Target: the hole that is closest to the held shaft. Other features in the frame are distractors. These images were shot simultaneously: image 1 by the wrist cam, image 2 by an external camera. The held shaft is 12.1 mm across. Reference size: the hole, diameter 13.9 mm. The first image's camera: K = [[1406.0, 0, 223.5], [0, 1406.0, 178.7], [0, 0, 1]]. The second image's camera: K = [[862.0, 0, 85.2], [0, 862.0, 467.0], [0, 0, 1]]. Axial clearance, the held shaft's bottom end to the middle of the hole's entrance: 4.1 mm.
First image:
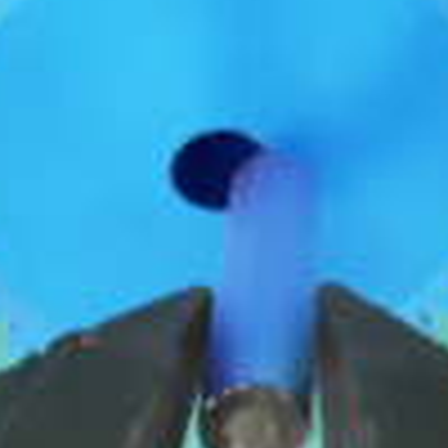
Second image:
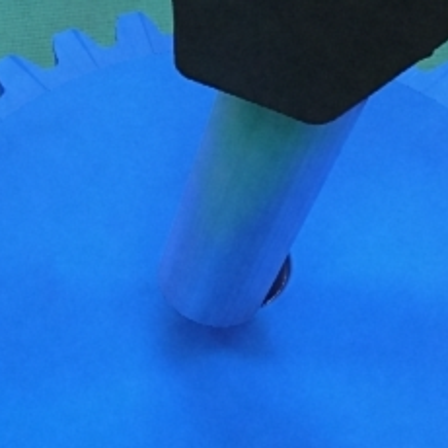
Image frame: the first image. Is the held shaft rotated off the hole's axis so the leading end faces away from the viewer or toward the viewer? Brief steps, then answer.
If it were straight, the held shaft would be seen about 40° from end-on
It's seen about 28° from end-on
Its rear end leans 40 - 28 = 12° toward the viewer, so its leading end points away from the viewer
Answer: Away

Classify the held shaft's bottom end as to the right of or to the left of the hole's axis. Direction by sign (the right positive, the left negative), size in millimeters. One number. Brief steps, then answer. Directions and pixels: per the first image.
Leading end at (275, 189), hole at (222, 171)
Gap along the axis ≈ 4.1 mm
Pushed straight in, it lands at (273, 170)
Its miss has a component of 51.2 px to the right
Scale that way ≈ 7.15 px/mm
Offset = 51.2 / 7.15 = 7.2 mm
Answer: 7.2

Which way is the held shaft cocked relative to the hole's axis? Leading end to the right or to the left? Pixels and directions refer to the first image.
Right
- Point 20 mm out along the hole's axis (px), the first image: (228, 269)
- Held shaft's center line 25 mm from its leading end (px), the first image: (266, 286)
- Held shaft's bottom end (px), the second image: (209, 285)
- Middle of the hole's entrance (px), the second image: (227, 262)
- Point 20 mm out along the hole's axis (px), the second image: (243, 125)
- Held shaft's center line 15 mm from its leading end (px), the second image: (253, 181)
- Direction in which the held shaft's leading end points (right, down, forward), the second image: [-0.16, 0.48, 0.86]
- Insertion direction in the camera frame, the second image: [0.07, 0.46, 0.89]
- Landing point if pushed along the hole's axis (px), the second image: (207, 308)

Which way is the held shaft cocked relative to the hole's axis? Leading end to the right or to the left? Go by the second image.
Left
